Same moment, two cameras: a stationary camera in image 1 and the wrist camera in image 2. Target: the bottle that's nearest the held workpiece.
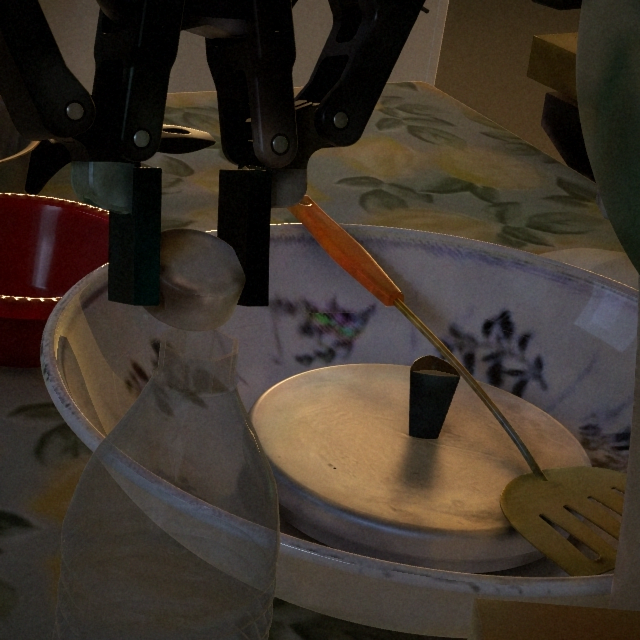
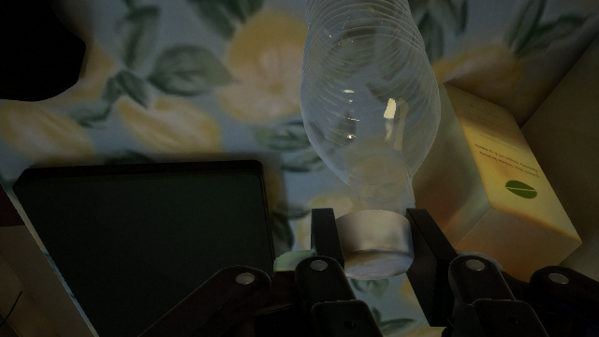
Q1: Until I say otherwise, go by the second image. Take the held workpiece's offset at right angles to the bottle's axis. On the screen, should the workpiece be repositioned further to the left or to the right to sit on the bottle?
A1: It should be repositioned further to the right.
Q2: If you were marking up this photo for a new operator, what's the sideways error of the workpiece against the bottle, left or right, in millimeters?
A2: Left, 5.9 mm
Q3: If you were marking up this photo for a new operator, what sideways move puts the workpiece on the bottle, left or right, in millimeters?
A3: Right, 5.9 mm
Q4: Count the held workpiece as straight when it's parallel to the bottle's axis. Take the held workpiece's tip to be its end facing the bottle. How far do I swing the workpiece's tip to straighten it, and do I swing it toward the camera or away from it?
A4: 19°, away from the camera
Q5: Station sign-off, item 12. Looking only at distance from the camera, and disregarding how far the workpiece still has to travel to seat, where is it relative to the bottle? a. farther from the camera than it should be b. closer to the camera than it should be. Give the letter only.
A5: b
